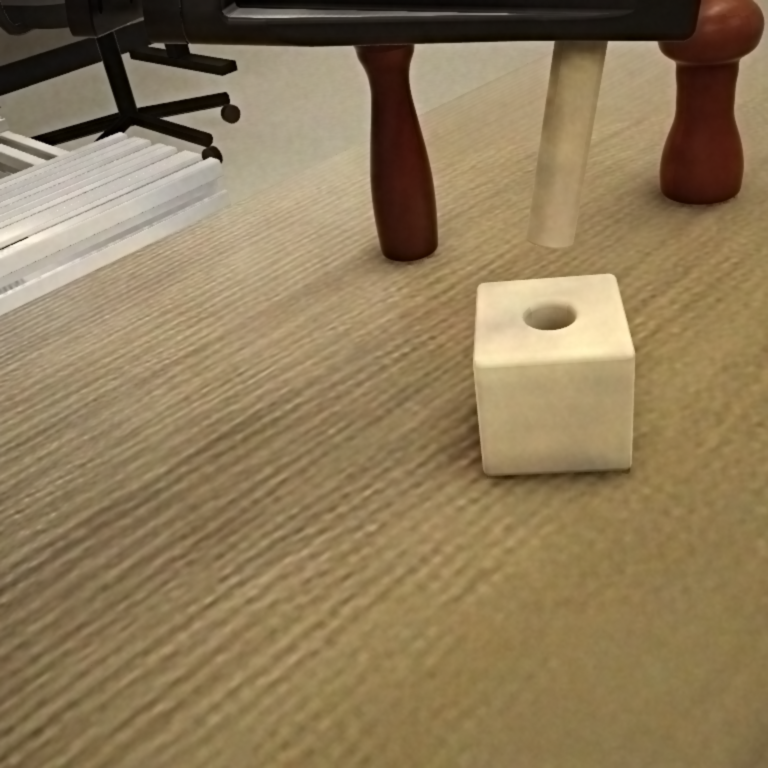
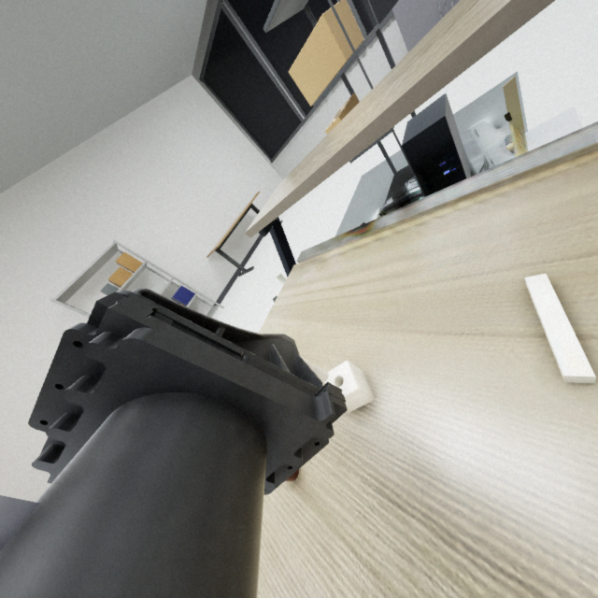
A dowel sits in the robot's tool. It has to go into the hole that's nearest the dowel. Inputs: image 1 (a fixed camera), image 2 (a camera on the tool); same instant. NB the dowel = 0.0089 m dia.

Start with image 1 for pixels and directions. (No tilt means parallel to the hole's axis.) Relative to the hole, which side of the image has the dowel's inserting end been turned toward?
Left

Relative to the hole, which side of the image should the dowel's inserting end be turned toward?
Right

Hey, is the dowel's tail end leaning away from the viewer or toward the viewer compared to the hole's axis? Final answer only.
Away

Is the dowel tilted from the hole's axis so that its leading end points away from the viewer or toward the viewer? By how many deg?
Toward, 10 degrees

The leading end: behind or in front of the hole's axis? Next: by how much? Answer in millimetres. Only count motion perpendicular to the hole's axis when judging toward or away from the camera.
Behind, 4.1 mm

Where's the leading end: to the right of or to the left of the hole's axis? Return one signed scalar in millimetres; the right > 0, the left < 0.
0.4
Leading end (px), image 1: [549, 241]
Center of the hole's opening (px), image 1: [549, 313]
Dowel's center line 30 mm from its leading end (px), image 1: [575, 75]
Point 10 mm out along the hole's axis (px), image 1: [548, 268]
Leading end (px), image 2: [325, 377]
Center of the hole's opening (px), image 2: [338, 381]
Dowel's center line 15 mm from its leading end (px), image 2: [311, 369]
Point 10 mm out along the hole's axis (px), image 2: [331, 376]
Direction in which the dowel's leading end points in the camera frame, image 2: [0.80, 0.54, 0.26]
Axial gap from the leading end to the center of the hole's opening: 13.5 mm
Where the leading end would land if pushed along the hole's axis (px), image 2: [334, 382]
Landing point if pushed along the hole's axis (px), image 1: [551, 303]

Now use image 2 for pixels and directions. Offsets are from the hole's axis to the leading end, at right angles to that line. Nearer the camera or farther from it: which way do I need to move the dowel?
Nearer the camera.

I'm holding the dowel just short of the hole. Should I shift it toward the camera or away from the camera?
I should shift it toward the camera.
